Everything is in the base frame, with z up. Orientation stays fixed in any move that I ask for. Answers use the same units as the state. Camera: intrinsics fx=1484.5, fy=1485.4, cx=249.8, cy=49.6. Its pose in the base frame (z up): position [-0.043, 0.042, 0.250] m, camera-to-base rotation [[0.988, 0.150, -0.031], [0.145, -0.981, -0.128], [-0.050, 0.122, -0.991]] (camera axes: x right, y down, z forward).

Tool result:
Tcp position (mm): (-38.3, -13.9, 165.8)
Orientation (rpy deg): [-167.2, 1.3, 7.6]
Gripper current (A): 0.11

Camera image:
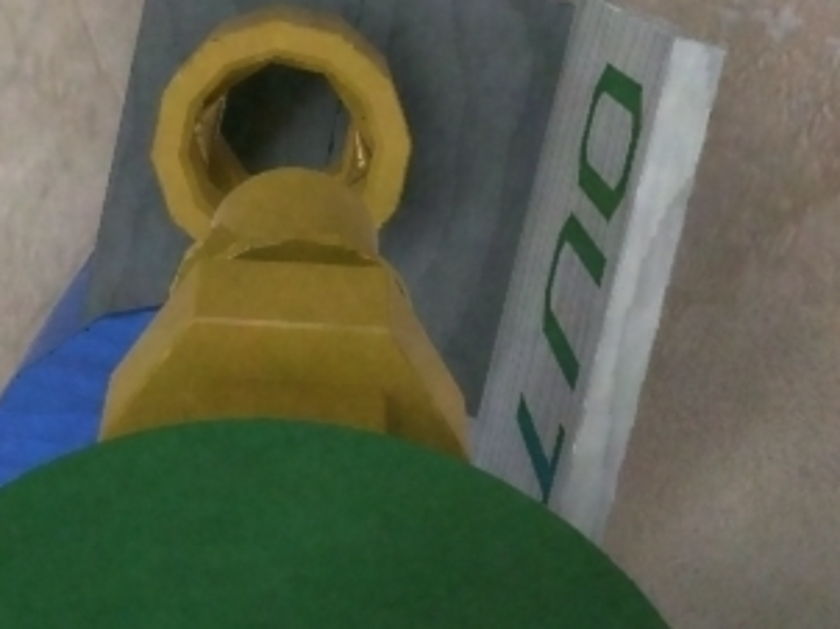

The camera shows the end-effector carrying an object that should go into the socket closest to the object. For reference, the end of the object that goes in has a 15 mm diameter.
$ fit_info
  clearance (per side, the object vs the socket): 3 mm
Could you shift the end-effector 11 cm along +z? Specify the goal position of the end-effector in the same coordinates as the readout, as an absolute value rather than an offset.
(-38.3, -13.9, 275.8)
